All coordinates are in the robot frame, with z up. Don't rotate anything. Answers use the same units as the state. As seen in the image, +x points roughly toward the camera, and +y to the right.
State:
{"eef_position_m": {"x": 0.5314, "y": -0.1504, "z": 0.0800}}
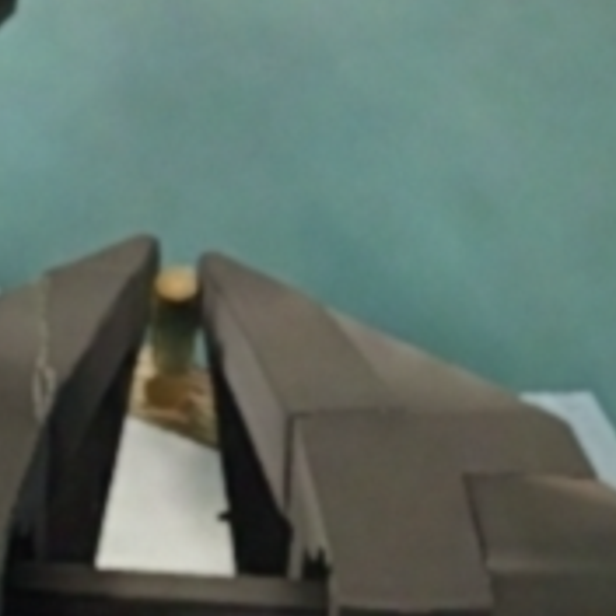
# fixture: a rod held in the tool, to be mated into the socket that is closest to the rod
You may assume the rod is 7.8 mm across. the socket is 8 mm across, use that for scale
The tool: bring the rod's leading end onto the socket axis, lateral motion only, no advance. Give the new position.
{"x": 0.5347, "y": -0.1508, "z": 0.0800}
